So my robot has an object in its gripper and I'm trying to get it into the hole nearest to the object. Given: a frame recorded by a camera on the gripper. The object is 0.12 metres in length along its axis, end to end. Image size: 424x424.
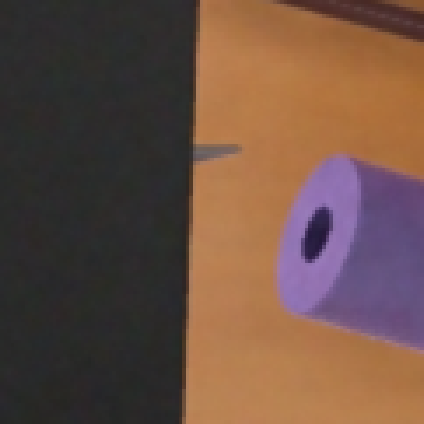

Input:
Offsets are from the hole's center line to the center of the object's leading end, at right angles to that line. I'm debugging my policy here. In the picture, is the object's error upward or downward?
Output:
Upward

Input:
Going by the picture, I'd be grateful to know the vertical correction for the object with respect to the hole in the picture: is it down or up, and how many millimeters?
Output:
Down, 6.4 mm

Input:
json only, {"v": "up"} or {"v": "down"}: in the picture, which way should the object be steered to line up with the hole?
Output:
{"v": "down"}

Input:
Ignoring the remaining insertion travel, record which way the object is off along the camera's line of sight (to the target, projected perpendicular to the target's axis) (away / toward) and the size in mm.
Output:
Away, 8.0 mm

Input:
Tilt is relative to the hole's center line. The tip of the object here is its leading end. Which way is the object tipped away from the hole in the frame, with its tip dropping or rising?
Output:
rising

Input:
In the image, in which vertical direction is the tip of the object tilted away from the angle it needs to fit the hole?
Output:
Up
